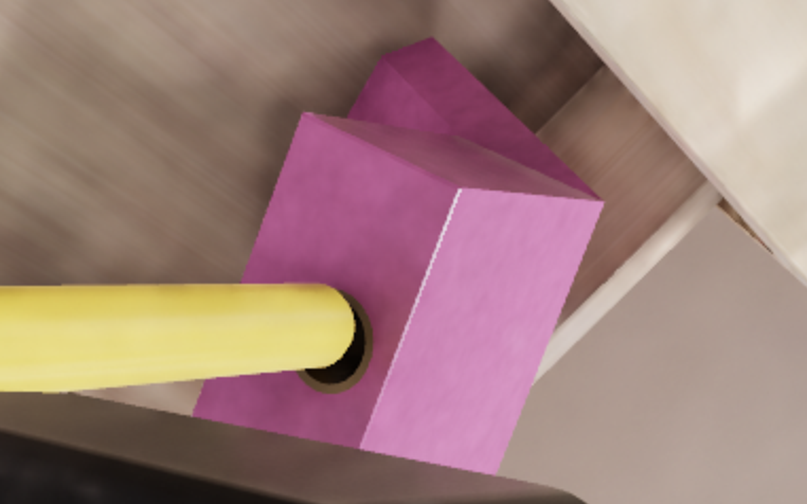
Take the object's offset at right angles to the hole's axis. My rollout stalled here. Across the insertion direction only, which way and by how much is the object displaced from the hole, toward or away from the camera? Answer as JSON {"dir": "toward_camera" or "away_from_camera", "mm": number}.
{"dir": "toward_camera", "mm": 2.4}

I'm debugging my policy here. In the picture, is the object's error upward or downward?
Upward
